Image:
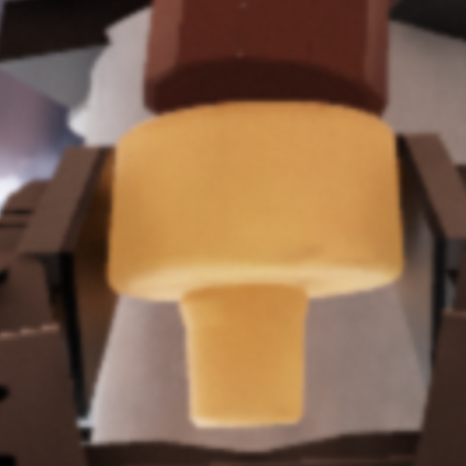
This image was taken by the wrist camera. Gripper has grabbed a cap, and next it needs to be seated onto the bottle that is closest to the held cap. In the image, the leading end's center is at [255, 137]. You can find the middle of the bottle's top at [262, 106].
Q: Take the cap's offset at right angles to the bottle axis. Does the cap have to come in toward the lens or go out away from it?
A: in
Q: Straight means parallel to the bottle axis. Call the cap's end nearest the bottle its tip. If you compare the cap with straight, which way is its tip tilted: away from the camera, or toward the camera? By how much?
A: Toward the camera, 5.1 degrees
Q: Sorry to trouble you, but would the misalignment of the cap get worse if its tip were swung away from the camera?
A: No
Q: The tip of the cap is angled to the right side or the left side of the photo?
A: It is angled to the left side.
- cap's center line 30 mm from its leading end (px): [263, 352]
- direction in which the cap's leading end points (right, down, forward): [-0.04, -0.95, 0.32]
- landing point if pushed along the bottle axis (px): [257, 114]
